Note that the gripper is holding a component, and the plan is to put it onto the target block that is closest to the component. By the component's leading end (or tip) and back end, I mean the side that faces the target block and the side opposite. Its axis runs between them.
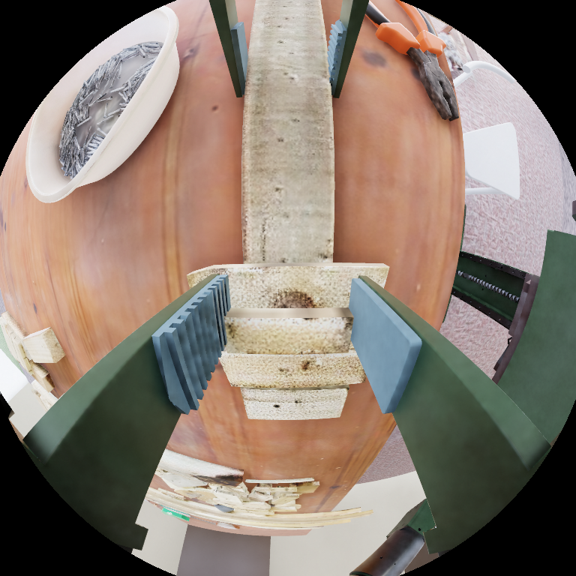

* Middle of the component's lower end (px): (288, 326)
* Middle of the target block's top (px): (288, 313)
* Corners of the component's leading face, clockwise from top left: (227, 307), (349, 307), (344, 341), (231, 341)
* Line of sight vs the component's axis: 29°
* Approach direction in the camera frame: [0.00, -0.31, 0.95]
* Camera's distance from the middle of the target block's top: 11.0 cm
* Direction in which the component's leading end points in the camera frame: [0.00, -0.33, 0.94]
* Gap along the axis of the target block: 23.0 mm
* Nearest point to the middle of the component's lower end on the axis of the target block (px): (288, 336)
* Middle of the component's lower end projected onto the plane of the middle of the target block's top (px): (288, 304)
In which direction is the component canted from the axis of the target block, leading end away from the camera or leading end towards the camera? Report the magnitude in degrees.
Towards, 1°
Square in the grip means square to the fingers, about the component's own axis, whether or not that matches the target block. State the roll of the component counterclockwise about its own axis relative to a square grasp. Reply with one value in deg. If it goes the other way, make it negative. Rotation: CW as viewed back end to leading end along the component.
1
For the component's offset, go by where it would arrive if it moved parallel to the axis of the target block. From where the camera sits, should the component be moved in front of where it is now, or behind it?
behind
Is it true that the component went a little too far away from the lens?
No
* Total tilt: 1°
